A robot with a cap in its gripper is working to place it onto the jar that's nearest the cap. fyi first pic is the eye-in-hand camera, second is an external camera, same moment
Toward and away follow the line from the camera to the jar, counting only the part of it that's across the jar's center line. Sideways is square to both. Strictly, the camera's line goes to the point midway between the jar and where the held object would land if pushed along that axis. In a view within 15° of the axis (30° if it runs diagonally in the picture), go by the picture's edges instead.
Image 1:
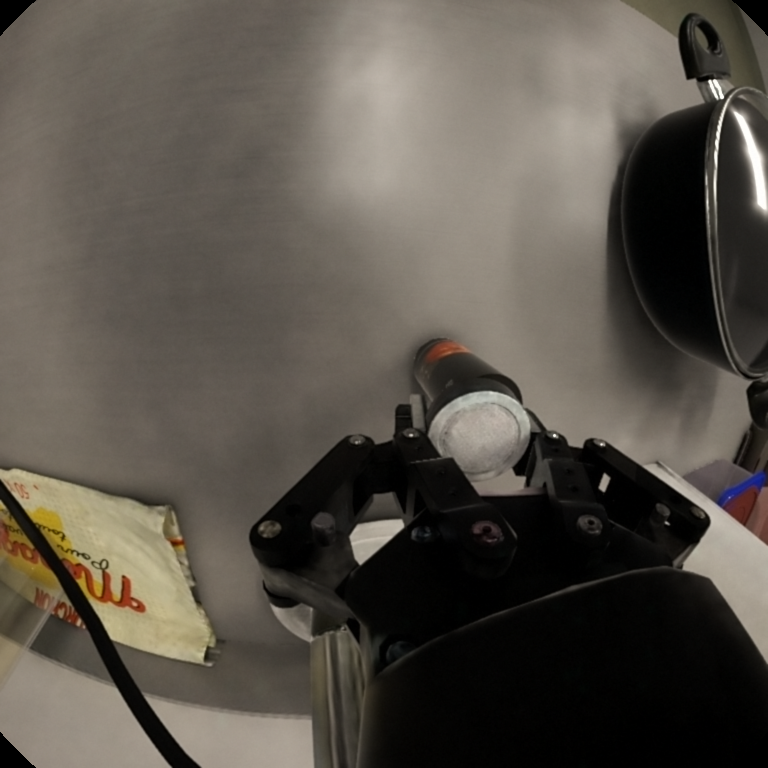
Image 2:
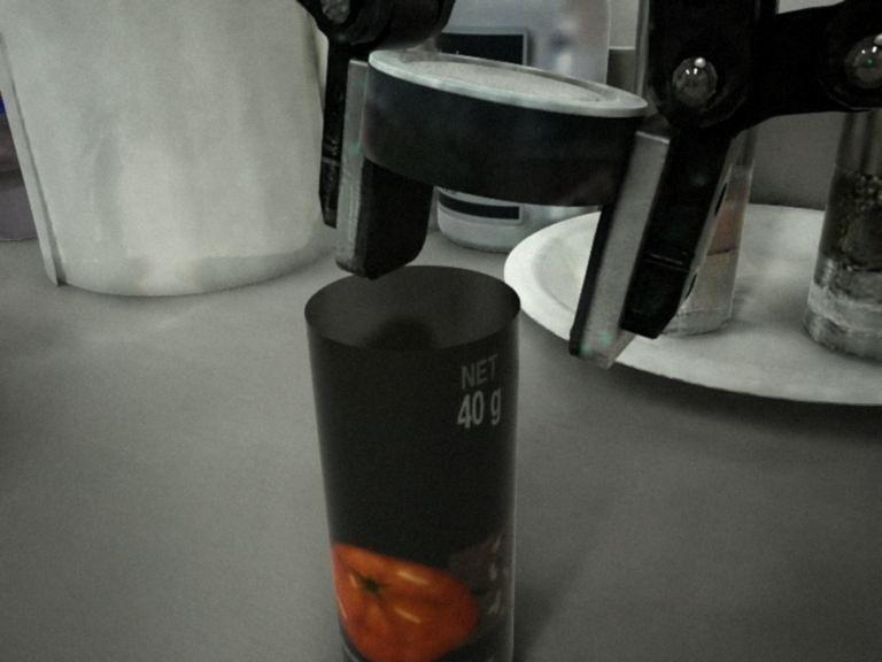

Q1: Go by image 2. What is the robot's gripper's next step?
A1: Swing the cap's back end 10° left, pivoting on its leading end. Move the cap 13.6 mm left and 16.7 mm away from the camera. Then guide it straight on.
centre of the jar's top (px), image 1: [487, 411]
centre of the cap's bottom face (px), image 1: [473, 424]
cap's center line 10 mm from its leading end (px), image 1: [478, 437]
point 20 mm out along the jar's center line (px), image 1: [504, 429]
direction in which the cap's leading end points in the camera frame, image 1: [0.03, -0.40, 0.92]
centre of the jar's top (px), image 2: [413, 302]
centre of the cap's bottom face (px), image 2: [492, 164]
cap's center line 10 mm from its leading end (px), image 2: [505, 96]
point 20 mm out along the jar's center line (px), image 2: [408, 197]
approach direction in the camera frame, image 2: [0.02, 0.90, 0.43]
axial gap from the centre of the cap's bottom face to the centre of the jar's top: 29.4 mm
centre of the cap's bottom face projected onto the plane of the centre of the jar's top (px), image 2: [491, 339]
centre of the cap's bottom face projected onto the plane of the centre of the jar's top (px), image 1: [452, 398]

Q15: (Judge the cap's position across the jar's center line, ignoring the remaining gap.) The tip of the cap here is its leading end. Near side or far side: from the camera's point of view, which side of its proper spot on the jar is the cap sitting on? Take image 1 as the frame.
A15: Near side

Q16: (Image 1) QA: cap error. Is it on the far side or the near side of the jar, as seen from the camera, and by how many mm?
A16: Near side, 19.9 mm
